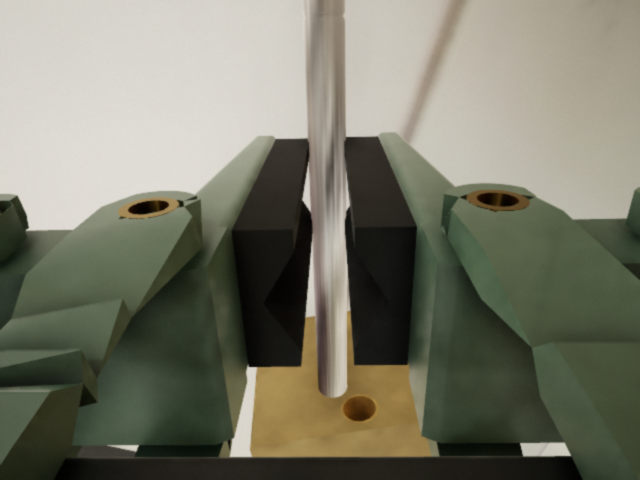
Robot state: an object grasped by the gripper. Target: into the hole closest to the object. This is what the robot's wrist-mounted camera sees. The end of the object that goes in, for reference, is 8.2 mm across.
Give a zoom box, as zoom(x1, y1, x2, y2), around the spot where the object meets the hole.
zoom(260, 290, 440, 470)
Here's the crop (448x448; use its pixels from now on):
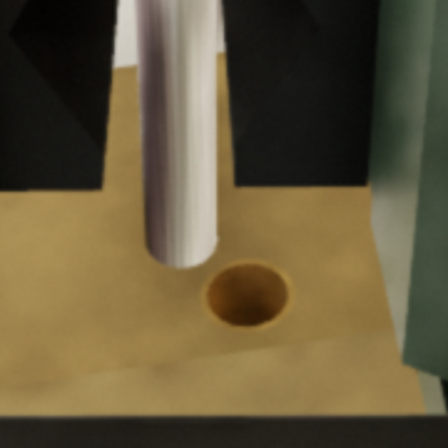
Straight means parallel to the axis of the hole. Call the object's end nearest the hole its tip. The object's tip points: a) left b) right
a
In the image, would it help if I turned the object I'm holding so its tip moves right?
Yes
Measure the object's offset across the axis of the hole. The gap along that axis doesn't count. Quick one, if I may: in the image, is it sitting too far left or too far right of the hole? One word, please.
left
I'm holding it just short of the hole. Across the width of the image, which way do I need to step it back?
To the right.
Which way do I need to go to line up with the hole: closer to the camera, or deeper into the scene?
Closer to the camera.
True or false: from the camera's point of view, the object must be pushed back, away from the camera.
False
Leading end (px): [180, 243]
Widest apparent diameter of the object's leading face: 72 px
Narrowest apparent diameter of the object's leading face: 53 px
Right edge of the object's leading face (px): [216, 241]
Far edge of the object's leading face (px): [178, 217]
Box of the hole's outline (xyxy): [206, 263, 288, 326]
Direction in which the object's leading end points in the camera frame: [0.03, 0.90, 0.44]
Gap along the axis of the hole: 7.7 mm
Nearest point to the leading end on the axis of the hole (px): [241, 244]
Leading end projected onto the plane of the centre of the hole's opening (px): [188, 292]
